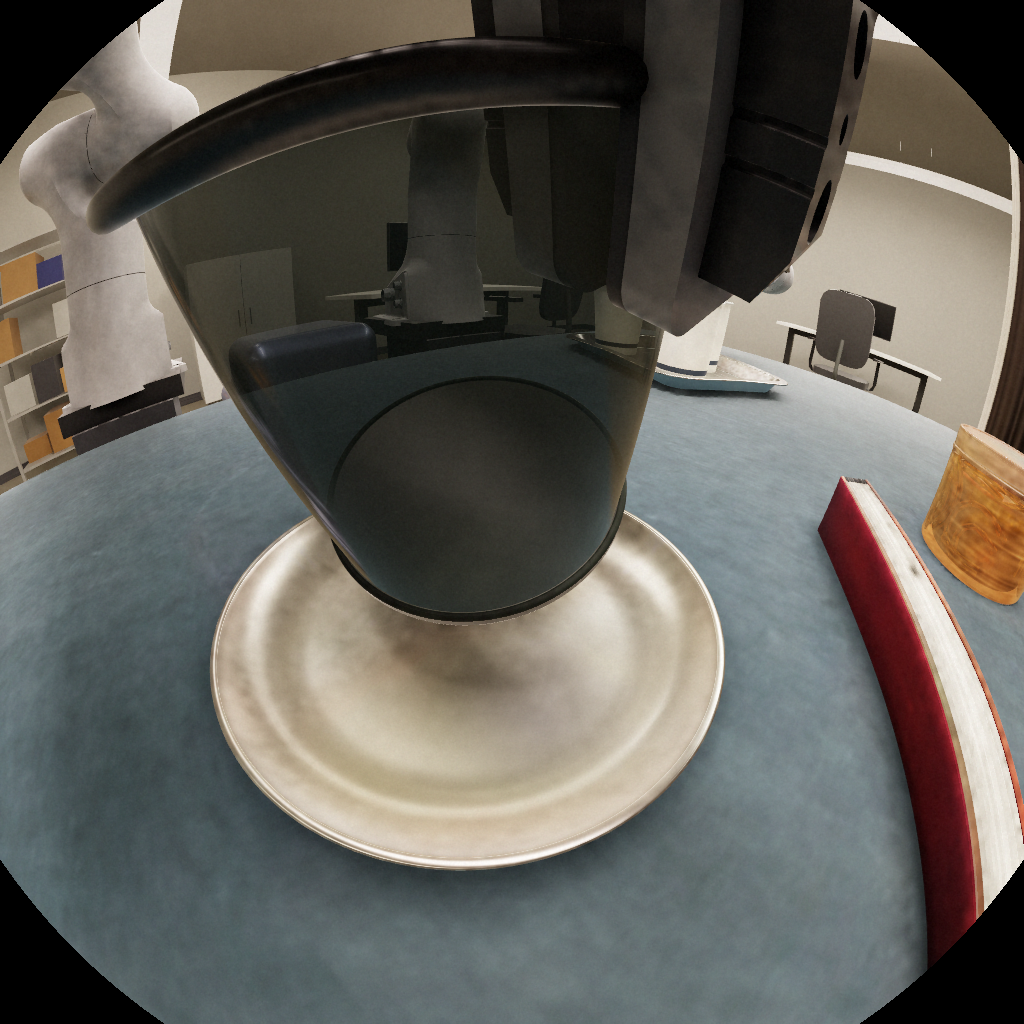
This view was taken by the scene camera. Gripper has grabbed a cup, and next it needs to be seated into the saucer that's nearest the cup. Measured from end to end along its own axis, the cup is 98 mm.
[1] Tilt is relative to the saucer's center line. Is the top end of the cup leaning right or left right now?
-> Left
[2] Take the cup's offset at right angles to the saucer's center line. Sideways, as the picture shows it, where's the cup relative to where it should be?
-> Too far right
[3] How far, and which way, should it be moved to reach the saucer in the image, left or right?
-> 4.5 mm left
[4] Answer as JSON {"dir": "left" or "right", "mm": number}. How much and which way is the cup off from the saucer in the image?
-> {"dir": "right", "mm": 4.5}
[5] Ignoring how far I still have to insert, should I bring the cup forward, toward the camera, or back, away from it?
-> I should bring it forward.
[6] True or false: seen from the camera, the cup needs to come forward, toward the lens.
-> True
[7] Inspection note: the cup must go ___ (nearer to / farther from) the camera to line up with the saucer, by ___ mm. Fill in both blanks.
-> Nearer to, 21.5 mm
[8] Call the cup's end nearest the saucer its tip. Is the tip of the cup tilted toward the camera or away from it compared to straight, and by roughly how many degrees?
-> Away from the camera, 24°
